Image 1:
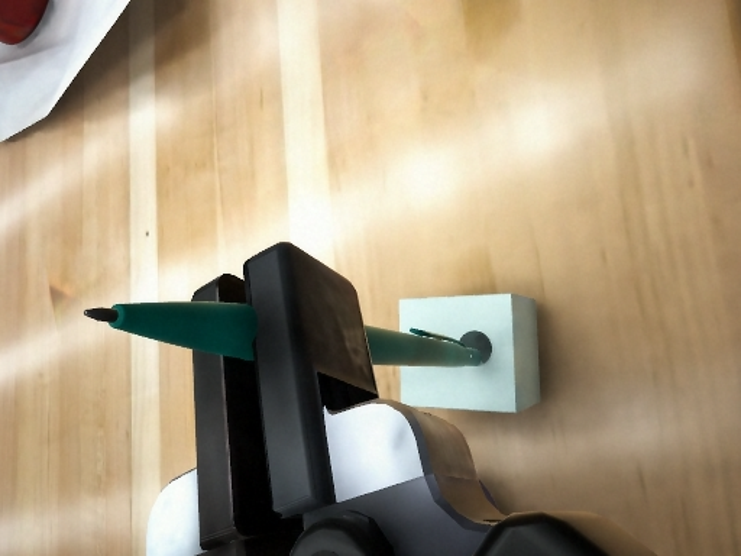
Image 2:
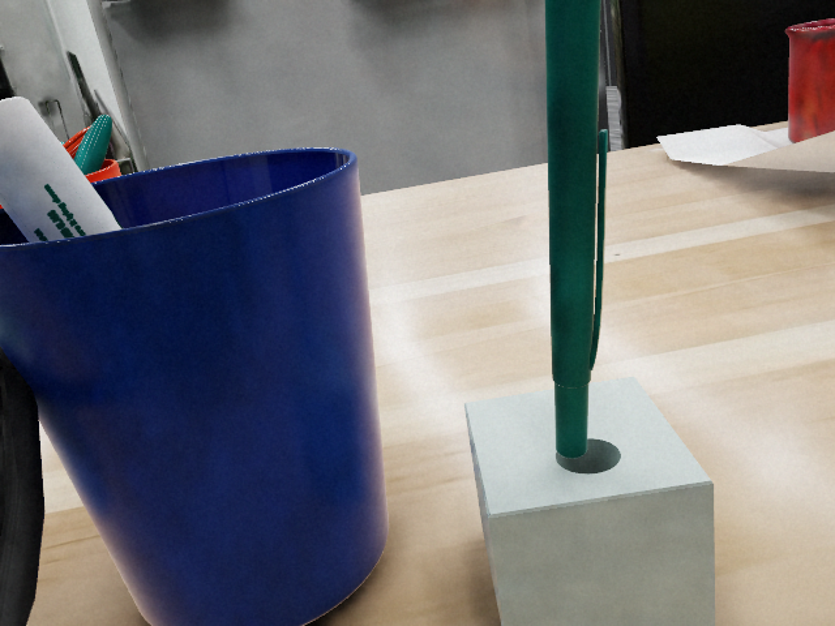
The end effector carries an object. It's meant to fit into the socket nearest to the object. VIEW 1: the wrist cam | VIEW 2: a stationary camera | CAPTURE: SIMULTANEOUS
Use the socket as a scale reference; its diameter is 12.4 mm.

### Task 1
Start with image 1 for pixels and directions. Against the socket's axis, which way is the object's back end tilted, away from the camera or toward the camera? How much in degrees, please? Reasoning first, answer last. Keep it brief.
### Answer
If it were straight, the object would be seen about 19° from end-on
It's seen about 15° from end-on
Its back end leans 19 - 15 = 4° toward the camera, so its leading end points away from the camera
Final answer: 4 degrees toward

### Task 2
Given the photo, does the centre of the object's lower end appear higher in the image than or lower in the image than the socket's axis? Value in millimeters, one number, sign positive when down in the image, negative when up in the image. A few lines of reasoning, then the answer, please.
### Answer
Leading end at [473, 357], socket at [474, 348]
Gap along the axis ≈ 1.8 mm
Pushed straight in, it lands at [475, 357]
Its miss has a component of 9.1 px down in the image
Scale that way ≈ 2.9 px/mm
Offset = 9.1 / 2.9 = 3.1 mm
Final answer: 3.1

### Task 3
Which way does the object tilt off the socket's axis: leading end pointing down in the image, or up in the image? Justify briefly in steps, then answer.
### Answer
Leading end at [473, 357]
50 mm back along its center line: [422, 350]
If it were straight, that would be at [411, 364]
The difference has a component of 12.2 px up in the image
At about 3.85 px/mm, that's 12.2 / 3.85 = 3.2 mm
Its back end leans asin(3.2 / 50) = 4° that way, so its leading end points down in the image
Final answer: down

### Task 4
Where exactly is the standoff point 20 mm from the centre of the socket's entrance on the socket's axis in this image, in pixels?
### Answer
[454, 349]

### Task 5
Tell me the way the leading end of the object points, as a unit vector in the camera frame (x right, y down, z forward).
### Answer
[0.44, 0.17, 0.88]

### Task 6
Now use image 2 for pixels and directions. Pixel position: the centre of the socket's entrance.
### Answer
[587, 455]

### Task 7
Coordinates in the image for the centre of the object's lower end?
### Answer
[571, 450]

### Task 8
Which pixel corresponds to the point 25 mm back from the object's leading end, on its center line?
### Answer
[572, 334]

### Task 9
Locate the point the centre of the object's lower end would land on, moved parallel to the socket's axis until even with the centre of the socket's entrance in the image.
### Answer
[572, 458]

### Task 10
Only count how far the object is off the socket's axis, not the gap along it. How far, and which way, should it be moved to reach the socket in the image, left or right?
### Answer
3.0 mm right

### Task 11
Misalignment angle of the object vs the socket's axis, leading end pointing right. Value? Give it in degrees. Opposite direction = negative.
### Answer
-5

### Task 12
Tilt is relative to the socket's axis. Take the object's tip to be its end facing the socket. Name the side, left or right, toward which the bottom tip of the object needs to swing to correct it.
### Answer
right
